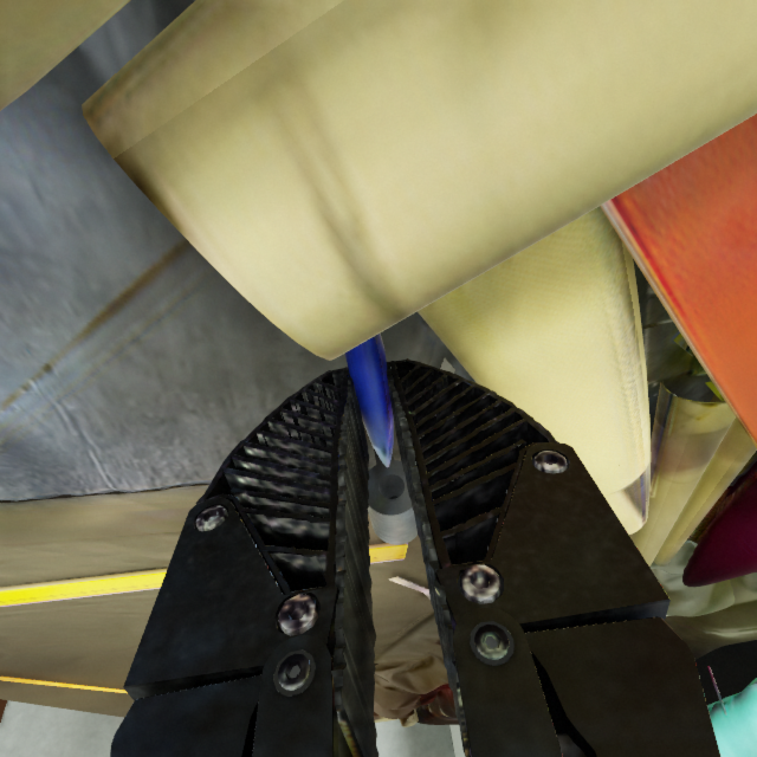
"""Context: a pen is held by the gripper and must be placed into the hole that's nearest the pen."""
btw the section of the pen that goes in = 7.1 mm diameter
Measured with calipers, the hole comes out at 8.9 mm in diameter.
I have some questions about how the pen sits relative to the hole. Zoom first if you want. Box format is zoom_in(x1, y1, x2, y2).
zoom_in(330, 390, 450, 510)
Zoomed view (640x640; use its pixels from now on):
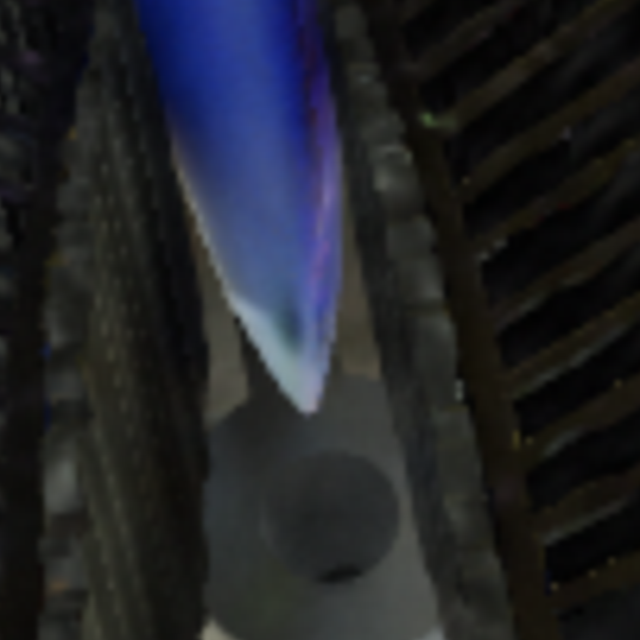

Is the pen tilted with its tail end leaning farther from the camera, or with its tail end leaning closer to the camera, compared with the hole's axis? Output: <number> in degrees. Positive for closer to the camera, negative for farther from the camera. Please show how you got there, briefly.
Leading end at (307, 404)
30 mm back along its center line: (260, 156)
If it were straight, that would be at (261, 147)
The difference has a component of 8.3 px closer to the camera
At about 15.73 px/mm, that's 8.3 / 15.73 = 0.5 mm
Its tail end leans asin(0.5 / 30) = 1° that way, so its leading end points farther from the camera
=> 1

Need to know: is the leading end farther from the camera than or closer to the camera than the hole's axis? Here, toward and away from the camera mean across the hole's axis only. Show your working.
Leading end at (307, 404), hole at (330, 515)
Gap along the axis ≈ 4.2 mm
Pushed straight in, it lands at (313, 433)
Its miss has a component of 83.6 px farther from the camera
Scale that way ≈ 14.46 px/mm
Offset = 83.6 / 14.46 = 5.8 mm
=> Farther

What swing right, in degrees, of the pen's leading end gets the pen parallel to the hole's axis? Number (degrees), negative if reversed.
0
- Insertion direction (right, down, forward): [0.10, 0.61, 0.78]
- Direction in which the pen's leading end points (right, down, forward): [0.10, 0.60, 0.79]
